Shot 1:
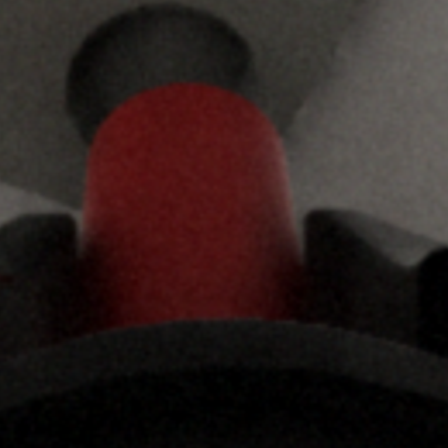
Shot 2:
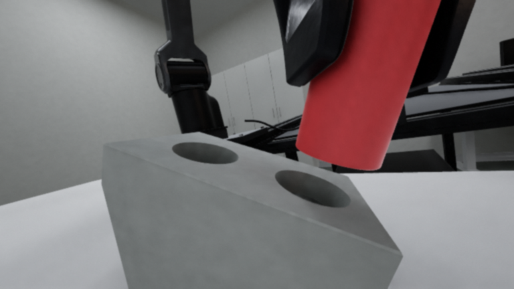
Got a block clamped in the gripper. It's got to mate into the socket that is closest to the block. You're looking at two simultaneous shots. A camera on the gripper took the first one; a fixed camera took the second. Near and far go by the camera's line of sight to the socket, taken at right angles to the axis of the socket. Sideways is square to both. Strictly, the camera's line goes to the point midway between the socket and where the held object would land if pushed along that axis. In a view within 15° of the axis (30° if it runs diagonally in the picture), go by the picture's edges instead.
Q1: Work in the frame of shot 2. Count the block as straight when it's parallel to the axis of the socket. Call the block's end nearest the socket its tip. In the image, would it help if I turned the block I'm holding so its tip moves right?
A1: No

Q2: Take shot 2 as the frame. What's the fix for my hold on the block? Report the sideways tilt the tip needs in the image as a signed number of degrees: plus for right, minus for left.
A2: -2°

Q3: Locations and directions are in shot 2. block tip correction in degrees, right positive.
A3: -2

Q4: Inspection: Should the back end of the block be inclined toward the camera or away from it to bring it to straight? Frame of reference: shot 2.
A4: The back end should be inclined 3° away from the camera.

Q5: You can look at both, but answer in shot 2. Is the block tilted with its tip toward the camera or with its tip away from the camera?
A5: It's tilted 3° with its tip away from the camera.

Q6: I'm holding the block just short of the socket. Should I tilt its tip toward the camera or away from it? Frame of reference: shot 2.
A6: Toward the camera.

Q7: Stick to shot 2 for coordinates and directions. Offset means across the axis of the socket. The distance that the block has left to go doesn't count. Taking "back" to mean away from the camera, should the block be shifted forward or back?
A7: back

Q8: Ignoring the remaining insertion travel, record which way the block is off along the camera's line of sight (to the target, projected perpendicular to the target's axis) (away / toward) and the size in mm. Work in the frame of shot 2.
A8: Toward, 1.9 mm

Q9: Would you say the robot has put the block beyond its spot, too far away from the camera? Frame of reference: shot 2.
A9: No

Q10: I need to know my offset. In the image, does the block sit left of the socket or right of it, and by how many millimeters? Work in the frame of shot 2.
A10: Right of it, 4.3 mm

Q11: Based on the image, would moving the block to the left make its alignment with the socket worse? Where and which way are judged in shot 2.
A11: No
